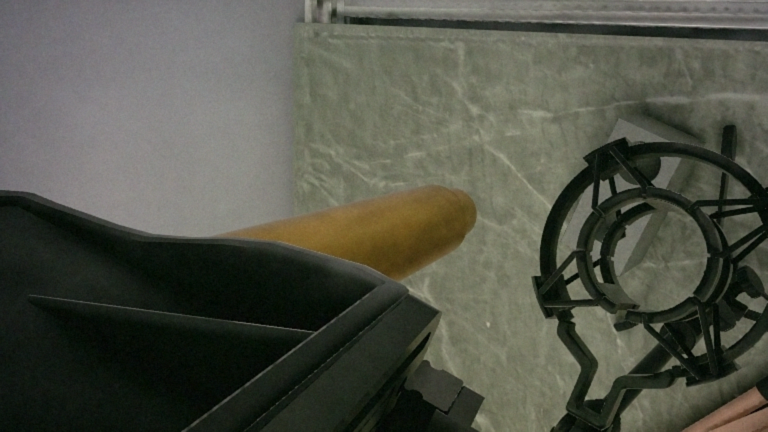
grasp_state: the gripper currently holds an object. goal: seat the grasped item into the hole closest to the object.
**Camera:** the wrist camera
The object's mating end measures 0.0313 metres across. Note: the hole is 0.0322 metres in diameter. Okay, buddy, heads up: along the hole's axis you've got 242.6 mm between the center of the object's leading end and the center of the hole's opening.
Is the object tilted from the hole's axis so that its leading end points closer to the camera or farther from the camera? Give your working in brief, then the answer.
If it were straight, the object would be seen about 35° from end-on
It's seen about 25° from end-on
Its back end leans 35 - 25 = 10° closer to the camera, so its leading end points farther from the camera
Answer: Farther

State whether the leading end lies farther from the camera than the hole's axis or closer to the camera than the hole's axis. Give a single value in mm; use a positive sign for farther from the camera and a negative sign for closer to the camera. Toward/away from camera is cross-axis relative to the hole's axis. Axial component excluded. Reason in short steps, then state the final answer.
Leading end at (453, 212), hole at (638, 163)
Gap along the axis ≈ 242.6 mm
Pushed straight in, it lands at (635, 156)
Its miss has a component of 0.6 px farther from the camera
Scale that way ≈ 1.39 px/mm
Offset = 0.6 / 1.39 = 0.4 mm
Answer: 0.4
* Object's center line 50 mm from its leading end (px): (403, 232)
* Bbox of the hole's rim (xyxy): [616, 141, 660, 185]
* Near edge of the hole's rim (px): (659, 156)
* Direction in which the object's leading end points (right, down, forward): [0.48, -0.15, 0.86]
